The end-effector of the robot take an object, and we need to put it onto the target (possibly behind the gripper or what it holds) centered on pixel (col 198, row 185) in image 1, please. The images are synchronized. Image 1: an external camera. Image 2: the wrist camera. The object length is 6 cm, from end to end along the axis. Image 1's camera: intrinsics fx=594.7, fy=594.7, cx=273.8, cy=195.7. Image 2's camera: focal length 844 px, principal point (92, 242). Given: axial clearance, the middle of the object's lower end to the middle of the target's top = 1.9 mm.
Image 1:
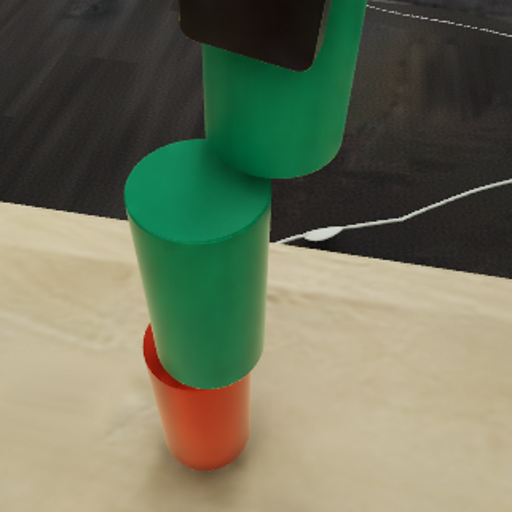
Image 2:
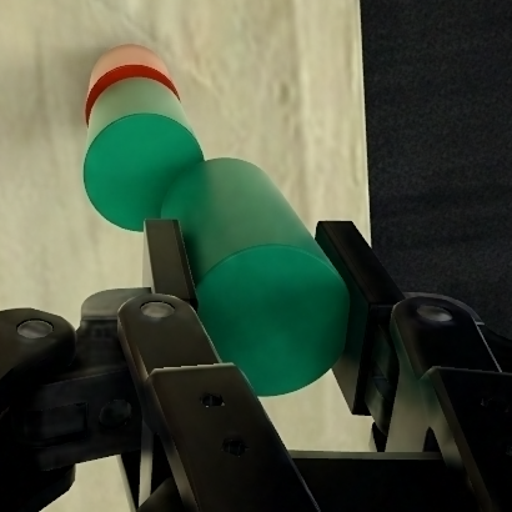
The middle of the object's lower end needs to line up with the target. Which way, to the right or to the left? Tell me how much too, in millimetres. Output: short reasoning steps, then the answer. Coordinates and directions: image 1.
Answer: Leading end at (273, 132), target at (198, 185)
Gap along the axis ≈ 1.9 mm
Pushed straight on, it lands at (273, 139)
Its miss has a component of 76.2 px to the right
Scale that way ≈ 4.8 px/mm
Offset = 76.2 / 4.8 = 15.9 mm
Answer: left, 15.9 mm

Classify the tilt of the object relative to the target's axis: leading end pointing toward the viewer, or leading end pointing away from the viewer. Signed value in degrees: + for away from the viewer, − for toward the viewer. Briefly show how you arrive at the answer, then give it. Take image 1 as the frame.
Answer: Leading end at (273, 132)
10 mm back along its center line: (276, 94)
If it were straight, that would be at (275, 94)
The difference has a component of 0.3 px away from the viewer
At about 3.02 px/mm, that's 0.3 / 3.02 = 0.1 mm
Its rear end leans asin(0.1 / 10) = 1° that way, so its leading end points toward the viewer
Answer: -1

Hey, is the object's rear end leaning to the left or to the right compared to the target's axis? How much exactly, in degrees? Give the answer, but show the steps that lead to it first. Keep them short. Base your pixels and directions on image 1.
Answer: Leading end at (273, 132)
10 mm back along its center line: (276, 94)
If it were straight, that would be at (275, 94)
The difference has a component of 1.2 px to the right
At about 4.91 px/mm, that's 1.2 / 4.91 = 0.2 mm
Its rear end leans asin(0.2 / 10) = 1° that way, so its leading end points to the left
Answer: right, 1°

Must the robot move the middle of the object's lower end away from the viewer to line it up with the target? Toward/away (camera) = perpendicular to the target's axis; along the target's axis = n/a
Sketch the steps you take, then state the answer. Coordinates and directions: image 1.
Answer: Image 1: leading end at (273, 132), target at (198, 185)
Image 2: leading end at (221, 216), target at (144, 174)
Let g be the gap along the axis, d the offset away from image 1's camera, and s the offset to the right in image 1
s ≈ 15.9 mm
In image 1 it looks 10.1 mm out along the axis: 0.7 g + 0.71 d - 0.07 s = 10.1
In image 2 it looks 16.9 mm across the axis (right is positive): 0.98 d + 0.21 s = 16.9
Solving: g = 2.0 mm, d = 13.8 mm
Answer: no

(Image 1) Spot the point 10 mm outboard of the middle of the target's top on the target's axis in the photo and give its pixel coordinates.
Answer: (194, 148)

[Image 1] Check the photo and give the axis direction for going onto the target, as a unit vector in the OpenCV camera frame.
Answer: [-0.03, 0.69, 0.73]

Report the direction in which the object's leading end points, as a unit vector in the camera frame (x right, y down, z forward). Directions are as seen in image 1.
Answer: [-0.06, 0.69, 0.72]

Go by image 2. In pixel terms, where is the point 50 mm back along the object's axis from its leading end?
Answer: (259, 302)

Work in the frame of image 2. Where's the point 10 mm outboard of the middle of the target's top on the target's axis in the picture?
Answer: (145, 185)

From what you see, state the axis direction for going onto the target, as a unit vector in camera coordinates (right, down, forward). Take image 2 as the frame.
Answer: [0.02, -0.33, 0.95]

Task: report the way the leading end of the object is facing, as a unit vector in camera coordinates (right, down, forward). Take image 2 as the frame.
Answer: [0.01, -0.34, 0.94]

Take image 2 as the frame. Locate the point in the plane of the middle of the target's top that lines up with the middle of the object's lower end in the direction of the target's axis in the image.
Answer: (220, 214)

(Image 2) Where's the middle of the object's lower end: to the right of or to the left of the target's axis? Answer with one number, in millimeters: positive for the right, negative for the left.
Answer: 14.9

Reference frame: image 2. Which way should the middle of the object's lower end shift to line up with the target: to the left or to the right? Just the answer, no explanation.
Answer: left
